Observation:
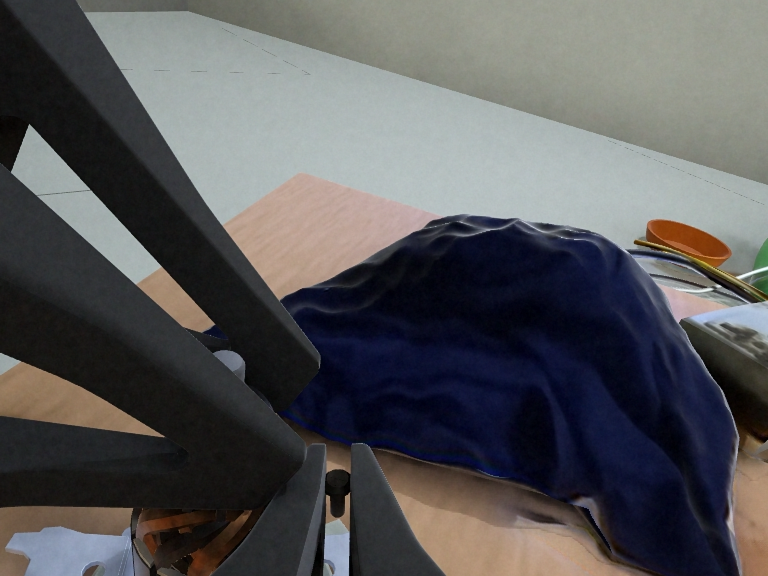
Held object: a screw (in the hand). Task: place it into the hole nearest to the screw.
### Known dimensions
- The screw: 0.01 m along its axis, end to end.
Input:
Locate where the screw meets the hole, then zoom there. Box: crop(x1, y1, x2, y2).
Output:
crop(260, 426, 410, 576)
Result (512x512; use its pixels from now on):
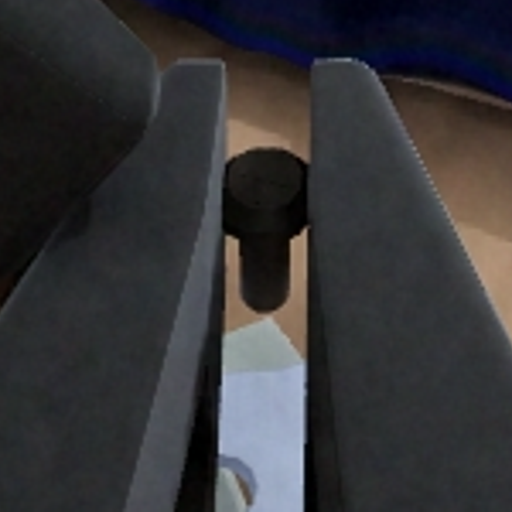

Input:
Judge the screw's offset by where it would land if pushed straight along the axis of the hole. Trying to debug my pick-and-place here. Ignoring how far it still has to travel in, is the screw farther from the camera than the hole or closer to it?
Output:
Closer

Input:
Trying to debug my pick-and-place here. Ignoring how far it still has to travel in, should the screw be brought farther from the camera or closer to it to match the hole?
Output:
Farther

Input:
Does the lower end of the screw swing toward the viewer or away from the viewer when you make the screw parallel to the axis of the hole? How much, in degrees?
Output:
2° toward

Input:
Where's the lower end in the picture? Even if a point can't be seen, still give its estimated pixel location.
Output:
(265, 296)

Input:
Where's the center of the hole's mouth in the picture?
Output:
(221, 487)

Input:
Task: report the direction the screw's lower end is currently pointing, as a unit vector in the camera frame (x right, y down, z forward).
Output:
[-0.04, 0.84, 0.54]

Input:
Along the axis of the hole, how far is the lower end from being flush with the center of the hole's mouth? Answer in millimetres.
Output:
22 mm

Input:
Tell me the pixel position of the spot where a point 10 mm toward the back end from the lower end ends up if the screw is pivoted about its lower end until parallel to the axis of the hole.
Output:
(292, 177)

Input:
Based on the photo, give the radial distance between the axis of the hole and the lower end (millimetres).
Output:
2
